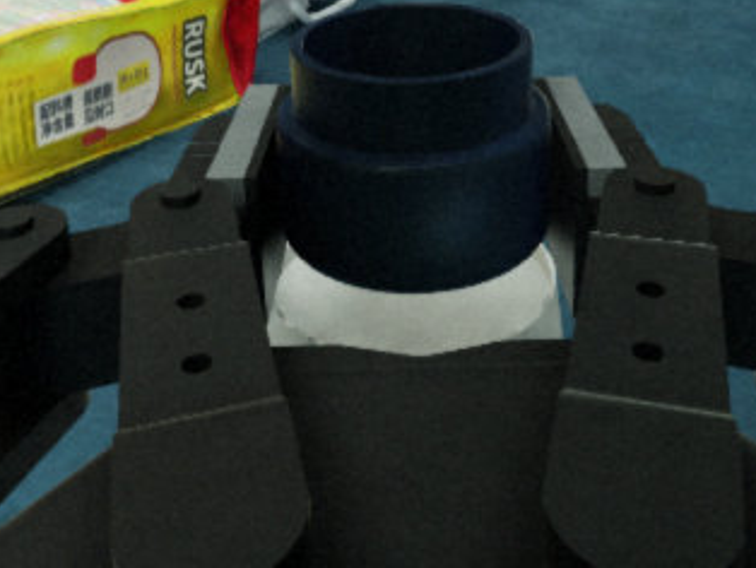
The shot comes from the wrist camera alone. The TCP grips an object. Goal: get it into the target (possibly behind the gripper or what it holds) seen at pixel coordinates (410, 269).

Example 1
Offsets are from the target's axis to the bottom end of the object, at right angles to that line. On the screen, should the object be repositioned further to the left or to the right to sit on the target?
It should be repositioned further to the left.
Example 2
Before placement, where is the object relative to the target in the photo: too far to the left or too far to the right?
It's too far to the right.
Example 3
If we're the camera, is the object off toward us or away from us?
toward us
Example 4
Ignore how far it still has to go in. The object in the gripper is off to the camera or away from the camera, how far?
To the camera, 21.1 mm.
